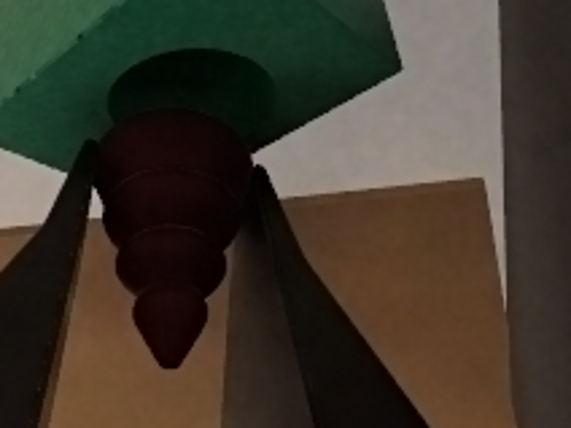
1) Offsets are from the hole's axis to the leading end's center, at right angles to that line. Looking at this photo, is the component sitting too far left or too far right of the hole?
It's sitting too far left.
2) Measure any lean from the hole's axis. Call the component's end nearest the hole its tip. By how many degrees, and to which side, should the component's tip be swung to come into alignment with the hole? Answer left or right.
2.7 degrees, left
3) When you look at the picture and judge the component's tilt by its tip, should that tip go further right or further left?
The tip should go further left.
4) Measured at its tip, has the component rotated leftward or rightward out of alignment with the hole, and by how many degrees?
Rightward, 2.7°
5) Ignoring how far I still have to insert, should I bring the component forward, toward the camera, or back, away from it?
I should bring it forward.
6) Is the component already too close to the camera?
No
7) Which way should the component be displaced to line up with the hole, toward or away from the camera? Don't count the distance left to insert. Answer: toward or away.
toward
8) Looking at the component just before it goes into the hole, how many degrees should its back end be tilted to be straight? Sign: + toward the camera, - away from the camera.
-12.8°
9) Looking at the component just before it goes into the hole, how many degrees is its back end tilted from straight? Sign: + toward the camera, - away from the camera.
+12.8°
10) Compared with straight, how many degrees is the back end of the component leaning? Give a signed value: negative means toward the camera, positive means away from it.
-12.8°
